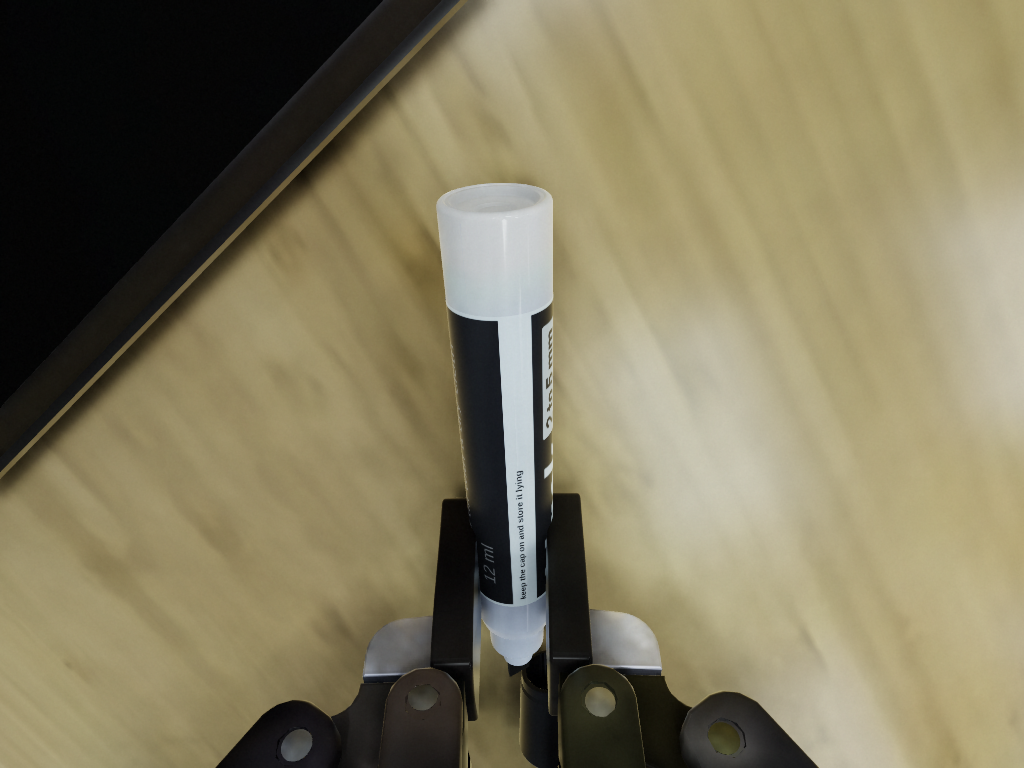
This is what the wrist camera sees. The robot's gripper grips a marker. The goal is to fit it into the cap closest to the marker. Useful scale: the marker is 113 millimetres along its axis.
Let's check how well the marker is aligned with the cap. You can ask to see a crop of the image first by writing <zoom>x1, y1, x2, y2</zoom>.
<zoom>370, 538, 600, 768</zoom>
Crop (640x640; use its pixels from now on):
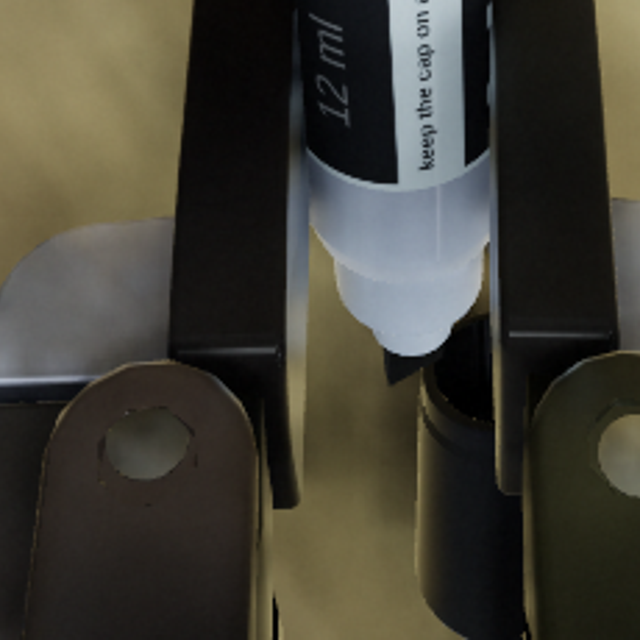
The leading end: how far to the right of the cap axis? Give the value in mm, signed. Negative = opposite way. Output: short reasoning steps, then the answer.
Leading end at (404, 375), cap at (507, 368)
Gap along the axis ≈ 4.7 mm
Pushed straight in, it lands at (406, 419)
Its miss has a component of 102.7 px to the left
Scale that way ≈ 11.42 px/mm
Offset = 102.7 / 11.42 = 9.0 mm
Answer: -9.0
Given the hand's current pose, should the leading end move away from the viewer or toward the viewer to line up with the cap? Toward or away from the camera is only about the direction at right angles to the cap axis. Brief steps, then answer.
Leading end at (404, 375), cap at (507, 368)
Gap along the axis ≈ 4.7 mm
Pushed straight in, it lands at (406, 419)
Its miss has a component of 46.2 px toward the viewer
Scale that way ≈ 8.53 px/mm
Offset = 46.2 / 8.53 = 5.4 mm
Answer: away
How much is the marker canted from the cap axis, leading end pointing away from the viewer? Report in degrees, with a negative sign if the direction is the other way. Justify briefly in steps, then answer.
Leading end at (404, 375)
30 mm back along its center line: (390, 127)
If it were straight, that would be at (385, 77)
The difference has a component of 44.5 px toward the viewer
At about 7.64 px/mm, that's 44.5 / 7.64 = 5.8 mm
Its rear end leans asin(5.8 / 30) = 11° that way, so its leading end points away from the viewer
Answer: 11
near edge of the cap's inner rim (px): (511, 424)
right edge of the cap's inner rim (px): (580, 364)
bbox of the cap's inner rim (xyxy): [434, 316, 580, 423]
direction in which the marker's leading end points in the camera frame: [0.04, 0.86, 0.51]
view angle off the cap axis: 47°
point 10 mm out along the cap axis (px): (503, 276)
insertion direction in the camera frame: [0.05, 0.94, 0.34]
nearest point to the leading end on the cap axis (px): (505, 325)
